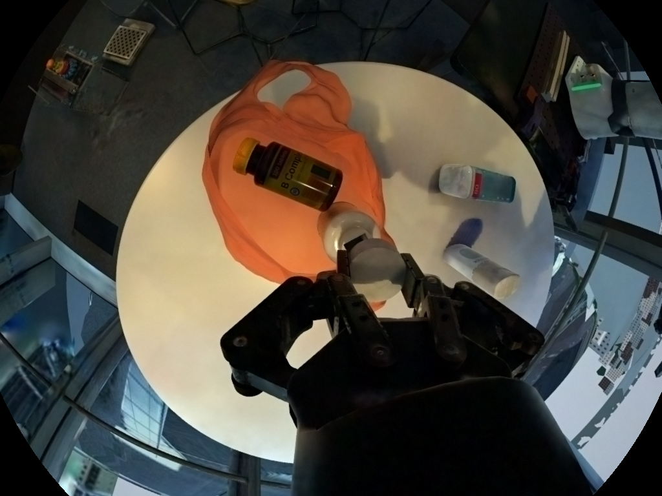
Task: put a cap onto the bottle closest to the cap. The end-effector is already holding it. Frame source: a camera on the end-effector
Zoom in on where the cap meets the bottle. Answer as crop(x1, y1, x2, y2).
crop(320, 220, 430, 330)
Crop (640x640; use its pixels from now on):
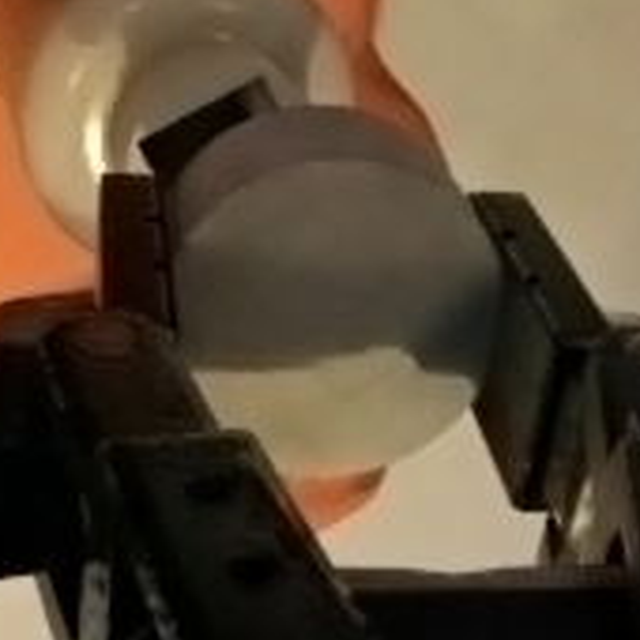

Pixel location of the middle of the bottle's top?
[229, 167]

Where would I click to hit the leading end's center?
[310, 254]

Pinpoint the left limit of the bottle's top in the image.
[125, 172]

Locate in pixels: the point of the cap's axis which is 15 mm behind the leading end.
[327, 313]

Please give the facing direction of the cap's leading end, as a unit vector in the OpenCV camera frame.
[0.02, -0.38, 0.93]

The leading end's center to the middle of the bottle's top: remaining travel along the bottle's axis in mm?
43.2 mm

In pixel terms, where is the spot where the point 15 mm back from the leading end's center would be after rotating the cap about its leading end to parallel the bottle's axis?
[351, 306]

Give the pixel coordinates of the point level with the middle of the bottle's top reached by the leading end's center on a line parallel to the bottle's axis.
[221, 143]

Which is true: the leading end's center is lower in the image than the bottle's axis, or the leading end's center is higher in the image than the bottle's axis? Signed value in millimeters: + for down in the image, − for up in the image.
-3.9

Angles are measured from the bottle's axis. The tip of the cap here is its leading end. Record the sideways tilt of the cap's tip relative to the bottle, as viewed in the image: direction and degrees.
Right, 9.9°

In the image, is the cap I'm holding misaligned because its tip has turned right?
Yes

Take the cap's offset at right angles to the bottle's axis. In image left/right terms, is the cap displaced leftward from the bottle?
Yes

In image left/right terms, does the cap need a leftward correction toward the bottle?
No
